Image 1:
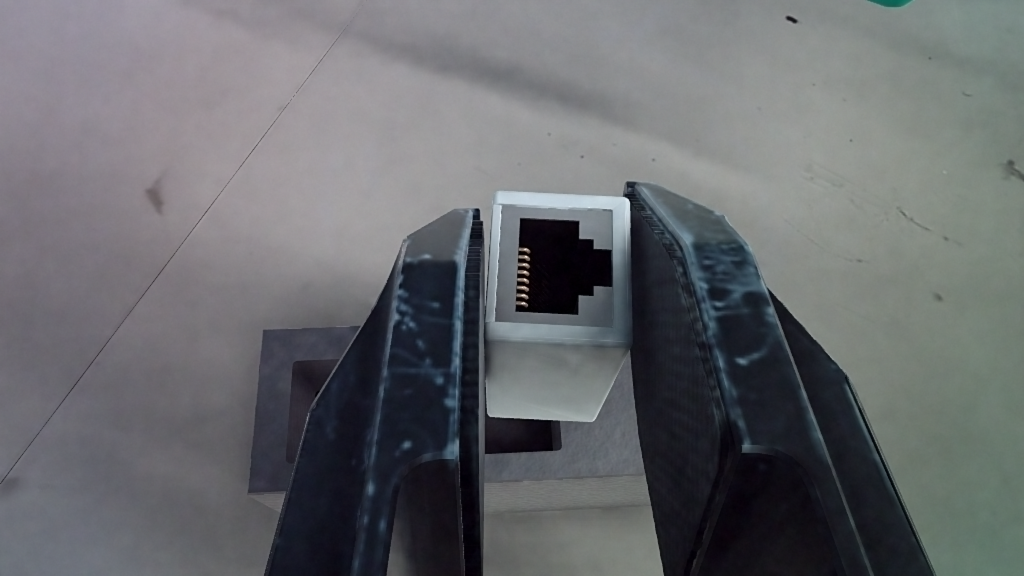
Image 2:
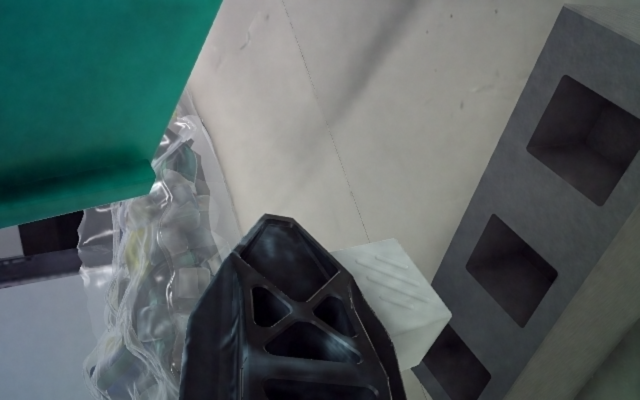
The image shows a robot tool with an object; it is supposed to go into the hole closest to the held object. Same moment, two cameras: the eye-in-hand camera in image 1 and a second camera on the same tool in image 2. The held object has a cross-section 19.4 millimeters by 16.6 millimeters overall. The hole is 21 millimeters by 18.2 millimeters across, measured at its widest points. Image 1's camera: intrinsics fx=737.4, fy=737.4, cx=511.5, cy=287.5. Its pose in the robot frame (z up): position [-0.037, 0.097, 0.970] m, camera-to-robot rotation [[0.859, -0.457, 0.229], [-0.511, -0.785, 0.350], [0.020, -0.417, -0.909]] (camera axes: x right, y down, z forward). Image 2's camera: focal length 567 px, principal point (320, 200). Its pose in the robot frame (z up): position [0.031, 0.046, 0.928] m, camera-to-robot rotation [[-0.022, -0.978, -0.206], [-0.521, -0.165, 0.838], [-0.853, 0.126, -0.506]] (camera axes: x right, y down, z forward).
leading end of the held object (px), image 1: (542, 360)
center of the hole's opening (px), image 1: (513, 400)
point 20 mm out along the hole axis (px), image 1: (515, 369)
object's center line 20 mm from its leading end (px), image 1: (551, 312)
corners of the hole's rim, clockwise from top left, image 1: (466, 353), (554, 349), (562, 450), (469, 454)
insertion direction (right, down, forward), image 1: [-0.02, 0.42, 0.91]
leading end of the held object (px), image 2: (407, 300)
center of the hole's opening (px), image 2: (507, 270)
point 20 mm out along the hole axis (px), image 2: (443, 287)
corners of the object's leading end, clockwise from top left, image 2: (396, 235), (455, 314), (419, 366), (368, 289)
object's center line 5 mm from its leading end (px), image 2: (387, 306)
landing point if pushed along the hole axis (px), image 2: (524, 268)
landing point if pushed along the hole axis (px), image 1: (533, 415)
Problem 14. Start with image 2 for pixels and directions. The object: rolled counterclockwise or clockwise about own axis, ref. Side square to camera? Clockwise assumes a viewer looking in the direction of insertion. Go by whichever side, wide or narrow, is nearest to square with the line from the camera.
counterclockwise
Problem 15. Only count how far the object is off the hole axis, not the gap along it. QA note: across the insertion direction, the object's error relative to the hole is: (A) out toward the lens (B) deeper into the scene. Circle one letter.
A
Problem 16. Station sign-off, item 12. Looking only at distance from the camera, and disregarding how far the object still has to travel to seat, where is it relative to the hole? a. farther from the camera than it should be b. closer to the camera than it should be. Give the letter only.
b
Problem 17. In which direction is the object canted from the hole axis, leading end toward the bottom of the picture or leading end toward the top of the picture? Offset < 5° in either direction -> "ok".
ok
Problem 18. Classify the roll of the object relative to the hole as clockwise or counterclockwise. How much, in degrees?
clockwise, 6°
